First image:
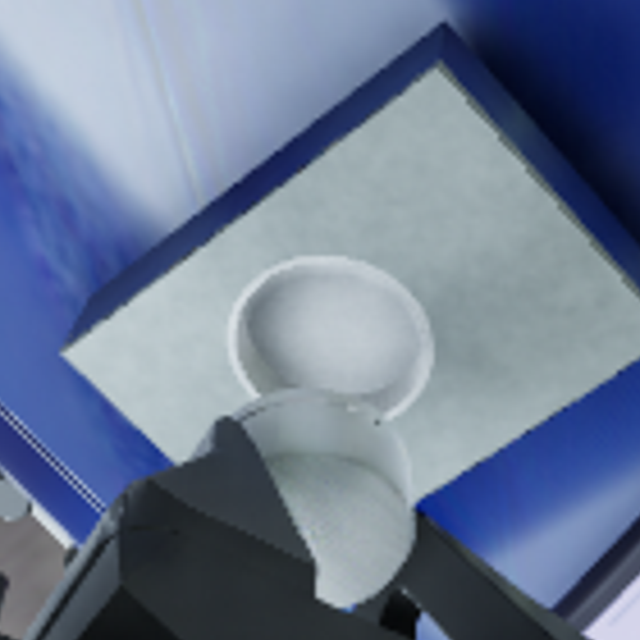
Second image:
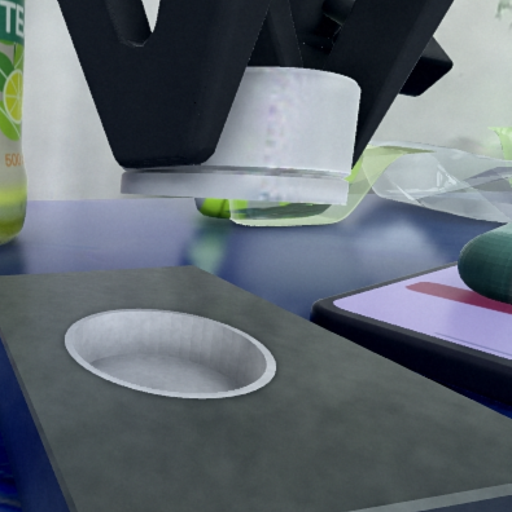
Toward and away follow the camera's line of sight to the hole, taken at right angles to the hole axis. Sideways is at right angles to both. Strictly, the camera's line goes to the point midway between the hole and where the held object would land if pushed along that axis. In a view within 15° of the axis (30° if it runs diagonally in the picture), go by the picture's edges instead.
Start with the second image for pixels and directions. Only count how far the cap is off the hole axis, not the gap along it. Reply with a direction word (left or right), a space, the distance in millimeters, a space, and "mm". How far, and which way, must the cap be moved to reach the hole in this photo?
left 7 mm

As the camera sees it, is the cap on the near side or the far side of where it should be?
the near side

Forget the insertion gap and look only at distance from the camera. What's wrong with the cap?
Too close to the camera.

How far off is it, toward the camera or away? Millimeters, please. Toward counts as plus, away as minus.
+1 mm

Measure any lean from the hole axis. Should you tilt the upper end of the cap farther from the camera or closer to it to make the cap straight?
closer

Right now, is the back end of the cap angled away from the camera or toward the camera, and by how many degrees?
Away from the camera, 7 degrees

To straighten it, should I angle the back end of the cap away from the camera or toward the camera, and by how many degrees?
Toward the camera, 7 degrees
